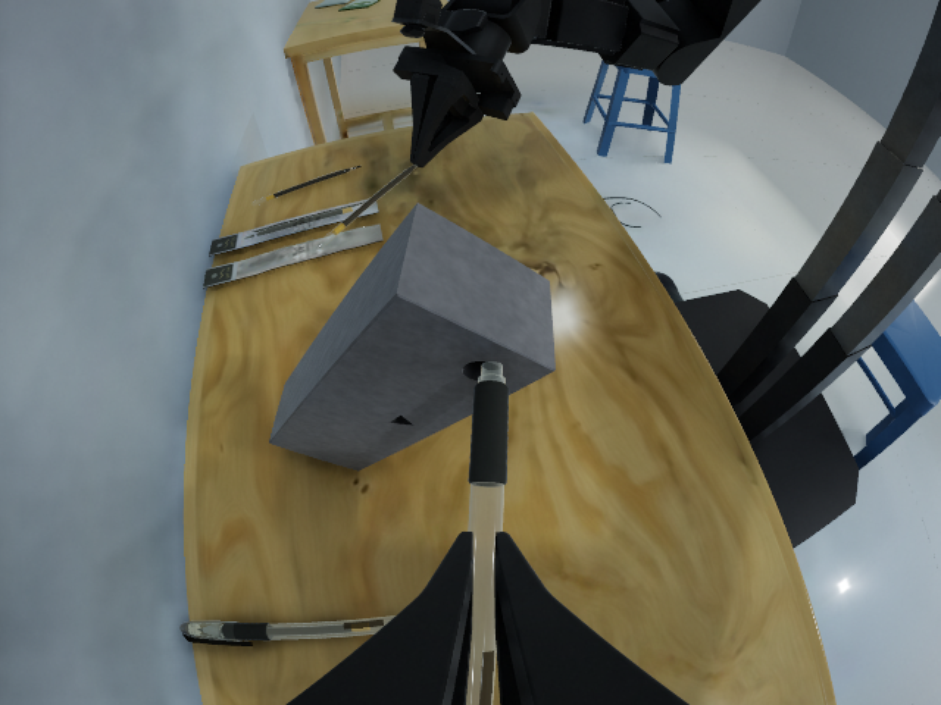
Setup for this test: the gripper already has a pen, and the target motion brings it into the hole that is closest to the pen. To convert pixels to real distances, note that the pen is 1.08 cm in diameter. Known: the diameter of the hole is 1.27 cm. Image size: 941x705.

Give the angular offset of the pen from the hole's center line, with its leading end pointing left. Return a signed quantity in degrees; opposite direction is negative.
0

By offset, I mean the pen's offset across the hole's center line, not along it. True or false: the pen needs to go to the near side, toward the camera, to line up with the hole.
False

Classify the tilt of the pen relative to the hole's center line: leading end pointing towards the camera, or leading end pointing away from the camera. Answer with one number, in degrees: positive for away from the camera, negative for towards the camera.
-7
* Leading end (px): (492, 365)
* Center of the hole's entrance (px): (481, 371)
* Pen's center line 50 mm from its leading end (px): (485, 529)
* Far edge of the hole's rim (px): (481, 381)
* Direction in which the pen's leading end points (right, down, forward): [0.05, -0.90, 0.44]
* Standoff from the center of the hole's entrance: 1.6 mm
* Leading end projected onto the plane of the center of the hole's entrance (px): (492, 361)
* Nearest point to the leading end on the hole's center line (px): (481, 375)
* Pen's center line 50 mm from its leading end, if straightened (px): (485, 527)
